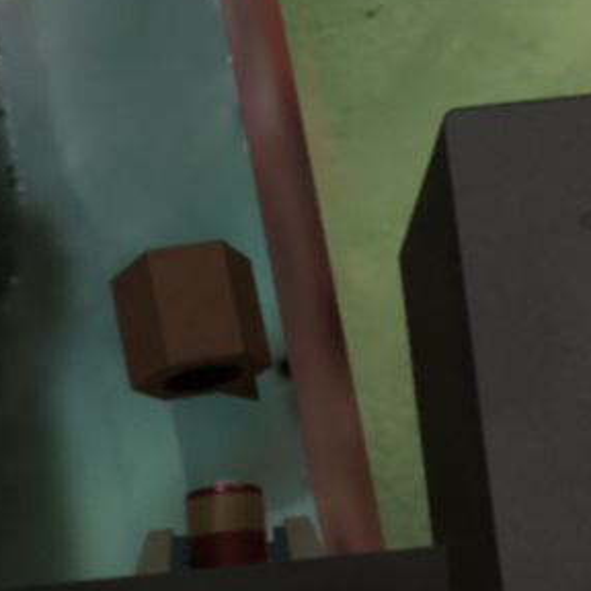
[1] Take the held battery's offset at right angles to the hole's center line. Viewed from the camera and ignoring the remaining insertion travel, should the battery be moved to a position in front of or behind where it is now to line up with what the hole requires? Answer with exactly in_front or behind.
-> behind
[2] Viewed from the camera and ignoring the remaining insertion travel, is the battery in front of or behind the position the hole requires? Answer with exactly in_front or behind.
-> in_front
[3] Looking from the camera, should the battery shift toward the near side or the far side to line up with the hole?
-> Far side
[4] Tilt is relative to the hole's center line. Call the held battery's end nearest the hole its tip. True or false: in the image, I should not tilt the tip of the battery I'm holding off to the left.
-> False
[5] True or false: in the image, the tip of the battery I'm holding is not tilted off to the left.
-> True
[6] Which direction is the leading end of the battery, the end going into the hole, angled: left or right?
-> right
